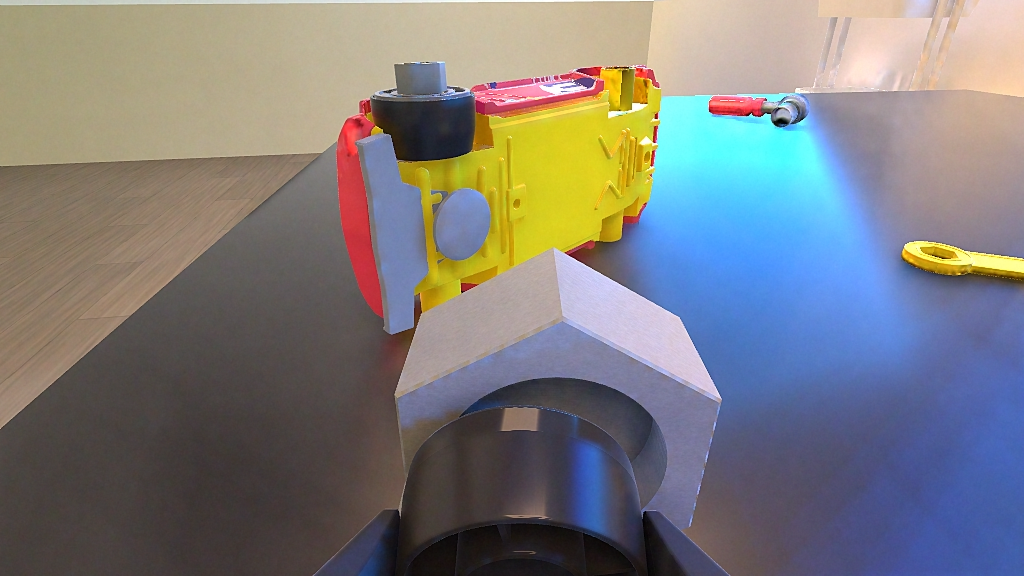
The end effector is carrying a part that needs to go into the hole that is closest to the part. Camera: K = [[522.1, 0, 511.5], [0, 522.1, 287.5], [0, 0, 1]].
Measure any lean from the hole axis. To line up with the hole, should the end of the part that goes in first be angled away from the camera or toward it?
away
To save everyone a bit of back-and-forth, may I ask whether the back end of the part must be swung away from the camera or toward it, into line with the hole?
Toward
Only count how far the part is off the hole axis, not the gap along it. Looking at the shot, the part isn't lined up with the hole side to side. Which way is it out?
Left
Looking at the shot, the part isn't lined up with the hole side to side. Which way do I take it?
Right
